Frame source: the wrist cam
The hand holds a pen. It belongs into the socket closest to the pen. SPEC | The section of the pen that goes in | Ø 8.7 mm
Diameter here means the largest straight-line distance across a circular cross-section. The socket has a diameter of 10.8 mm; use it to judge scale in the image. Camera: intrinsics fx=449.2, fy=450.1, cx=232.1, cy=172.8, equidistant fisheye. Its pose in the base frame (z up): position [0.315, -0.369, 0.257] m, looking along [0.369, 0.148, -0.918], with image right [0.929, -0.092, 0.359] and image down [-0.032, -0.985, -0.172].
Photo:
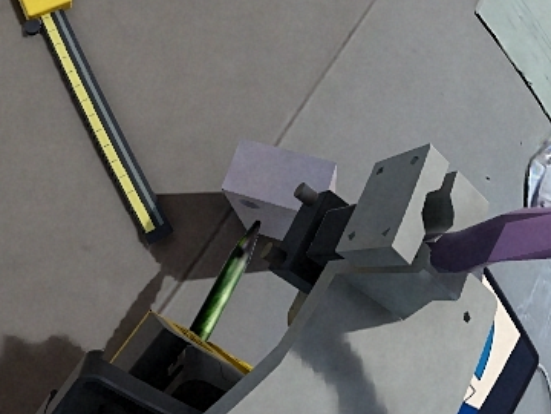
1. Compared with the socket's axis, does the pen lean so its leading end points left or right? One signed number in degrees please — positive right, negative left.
7

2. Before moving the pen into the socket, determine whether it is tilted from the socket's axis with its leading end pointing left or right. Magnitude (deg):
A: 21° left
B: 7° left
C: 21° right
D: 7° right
D

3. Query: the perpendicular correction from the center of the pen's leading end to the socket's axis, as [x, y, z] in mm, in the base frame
[-5.1, 2.6, -5.5]

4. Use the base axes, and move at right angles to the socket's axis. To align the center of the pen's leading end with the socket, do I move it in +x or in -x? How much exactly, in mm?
-x, 5.1 mm

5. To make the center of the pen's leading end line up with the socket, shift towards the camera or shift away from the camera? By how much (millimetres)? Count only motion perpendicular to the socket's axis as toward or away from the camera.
Can't tell exactly from this view: probably between 5.0 mm towards and 8.0 mm away. I'd look again from closer, or from another side.

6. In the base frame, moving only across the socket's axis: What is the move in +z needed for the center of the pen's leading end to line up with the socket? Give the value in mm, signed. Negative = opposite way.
-5.5

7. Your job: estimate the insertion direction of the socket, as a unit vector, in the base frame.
[0.46, 0.89, 0.00]

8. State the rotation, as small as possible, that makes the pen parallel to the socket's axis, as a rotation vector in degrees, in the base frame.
[6, -3, 10]

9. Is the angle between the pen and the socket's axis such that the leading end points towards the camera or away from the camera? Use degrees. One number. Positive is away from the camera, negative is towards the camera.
9
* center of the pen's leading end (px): [259, 220]
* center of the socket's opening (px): [249, 204]
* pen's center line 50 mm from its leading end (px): [210, 312]
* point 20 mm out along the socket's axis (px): [234, 242]
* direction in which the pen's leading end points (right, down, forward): [0.45, -0.78, 0.44]
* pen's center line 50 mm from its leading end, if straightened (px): [222, 319]
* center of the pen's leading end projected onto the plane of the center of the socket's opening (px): [263, 207]
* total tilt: 12°
